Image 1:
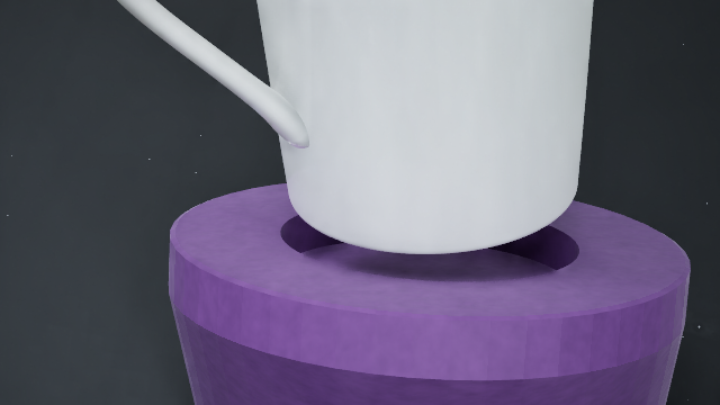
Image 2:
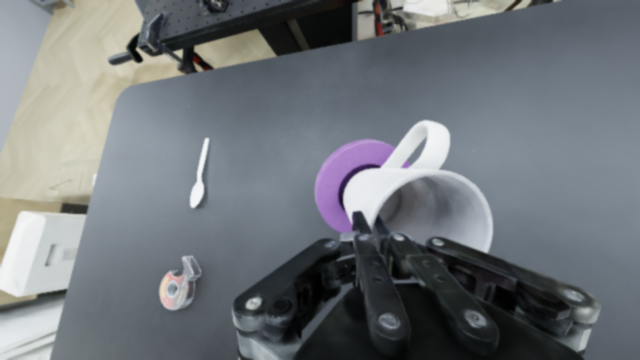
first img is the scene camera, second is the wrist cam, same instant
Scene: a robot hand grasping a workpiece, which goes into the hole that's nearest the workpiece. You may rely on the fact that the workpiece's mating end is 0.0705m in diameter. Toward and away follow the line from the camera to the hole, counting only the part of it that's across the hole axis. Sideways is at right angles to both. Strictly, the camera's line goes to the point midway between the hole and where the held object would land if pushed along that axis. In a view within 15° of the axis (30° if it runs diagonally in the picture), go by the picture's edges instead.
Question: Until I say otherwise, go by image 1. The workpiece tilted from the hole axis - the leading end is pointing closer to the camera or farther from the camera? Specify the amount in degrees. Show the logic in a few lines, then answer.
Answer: If it were straight, the workpiece would be seen about 77° from end-on
It's seen about 63° from end-on
Its rear end leans 77 - 63 = 14° closer to the camera, so its leading end points farther from the camera
=> farther, 14°
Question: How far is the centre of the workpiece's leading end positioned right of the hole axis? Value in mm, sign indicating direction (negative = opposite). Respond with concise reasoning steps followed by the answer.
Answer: Leading end at (432, 186), hole at (429, 238)
Gap along the axis ≈ 12.0 mm
Pushed straight in, it lands at (429, 235)
Its miss has a component of 0.3 px left
Scale that way ≈ 4.17 px/mm
Offset = 0.3 / 4.17 = 0.1 mm
=> -0.1
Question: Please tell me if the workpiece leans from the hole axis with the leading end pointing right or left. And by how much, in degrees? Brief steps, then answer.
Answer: Leading end at (432, 186)
30 mm back along its center line: (428, 71)
If it were straight, that would be at (440, 63)
The difference has a component of 11.4 px left
At about 4.28 px/mm, that's 11.4 / 4.28 = 2.7 mm
Its rear end leans asin(2.7 / 30) = 5° that way, so its leading end points right
=> right, 5°
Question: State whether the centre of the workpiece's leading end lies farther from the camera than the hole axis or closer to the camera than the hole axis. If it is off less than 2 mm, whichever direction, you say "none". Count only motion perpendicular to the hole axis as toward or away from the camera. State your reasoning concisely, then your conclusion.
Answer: Image 1: leading end at (432, 186), hole at (429, 238)
Image 2: leading end at (372, 197), hole at (366, 192)
Let g be the gap along the axis, d the offset away from image 1's camera, and s the offset to the right in image 1
s ≈ -0.1 mm
In image 1 it looks 12.5 mm out along the axis: 0.97 g + 0.26 d = 12.5
In image 2 it looks 9.1 mm out along the axis: 0.52 g + 0.85 d + 0.03 s = 9.1
Solving: g = 12.0 mm, d = 3.4 mm
=> farther
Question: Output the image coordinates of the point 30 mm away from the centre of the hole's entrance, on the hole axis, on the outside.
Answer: (437, 115)
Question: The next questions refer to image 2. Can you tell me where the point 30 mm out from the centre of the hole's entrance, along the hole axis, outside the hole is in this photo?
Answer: (376, 202)
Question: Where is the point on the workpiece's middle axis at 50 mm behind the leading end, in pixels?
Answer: (387, 207)
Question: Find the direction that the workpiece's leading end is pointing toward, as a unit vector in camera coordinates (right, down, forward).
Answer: [-0.08, -0.12, 0.99]
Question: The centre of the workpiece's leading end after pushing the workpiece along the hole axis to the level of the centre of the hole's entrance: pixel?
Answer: (368, 193)
